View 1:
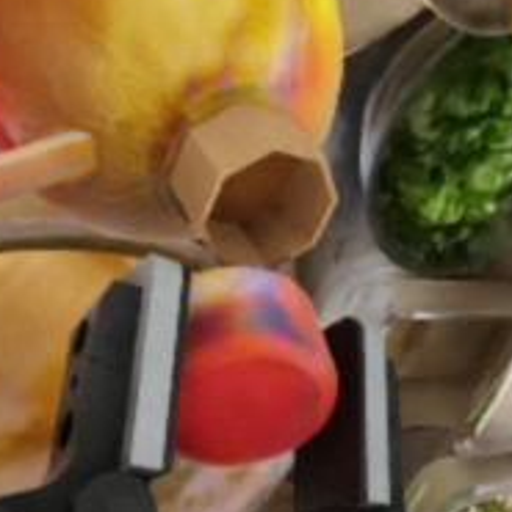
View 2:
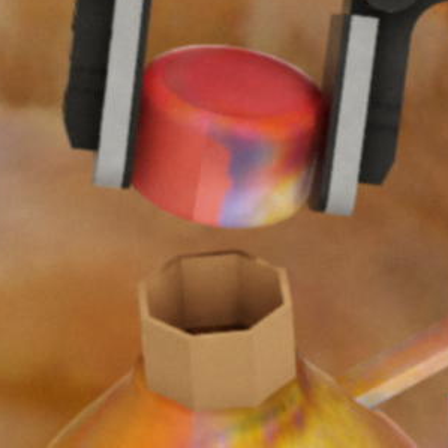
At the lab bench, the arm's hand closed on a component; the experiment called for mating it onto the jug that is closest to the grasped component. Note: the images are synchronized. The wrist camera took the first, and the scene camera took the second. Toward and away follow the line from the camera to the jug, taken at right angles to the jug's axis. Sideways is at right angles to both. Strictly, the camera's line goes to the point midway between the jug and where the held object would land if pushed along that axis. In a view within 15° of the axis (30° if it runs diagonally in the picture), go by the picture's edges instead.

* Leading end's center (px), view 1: [228, 332]
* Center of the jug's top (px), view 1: [270, 213]
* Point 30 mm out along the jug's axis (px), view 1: [340, 309]
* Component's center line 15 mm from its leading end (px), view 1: [241, 385]
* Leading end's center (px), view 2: [216, 184]
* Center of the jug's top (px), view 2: [213, 293]
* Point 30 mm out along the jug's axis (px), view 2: [205, 158]
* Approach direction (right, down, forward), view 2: [0.08, 0.85, 0.52]
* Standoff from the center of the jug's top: 8.8 mm
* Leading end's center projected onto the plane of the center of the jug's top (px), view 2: [219, 222]
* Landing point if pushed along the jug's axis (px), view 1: [213, 305]
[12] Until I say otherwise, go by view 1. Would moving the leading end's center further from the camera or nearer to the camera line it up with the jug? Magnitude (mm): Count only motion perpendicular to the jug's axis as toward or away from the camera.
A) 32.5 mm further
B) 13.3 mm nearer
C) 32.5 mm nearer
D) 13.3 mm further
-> B
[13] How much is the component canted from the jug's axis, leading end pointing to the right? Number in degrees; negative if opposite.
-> +10
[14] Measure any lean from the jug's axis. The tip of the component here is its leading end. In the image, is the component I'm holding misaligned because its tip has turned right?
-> Yes
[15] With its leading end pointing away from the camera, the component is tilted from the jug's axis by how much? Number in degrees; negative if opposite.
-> +6
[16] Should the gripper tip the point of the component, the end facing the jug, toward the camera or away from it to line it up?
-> Toward the camera
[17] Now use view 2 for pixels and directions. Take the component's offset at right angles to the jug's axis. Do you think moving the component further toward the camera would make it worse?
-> No
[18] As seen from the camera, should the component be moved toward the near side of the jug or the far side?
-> near
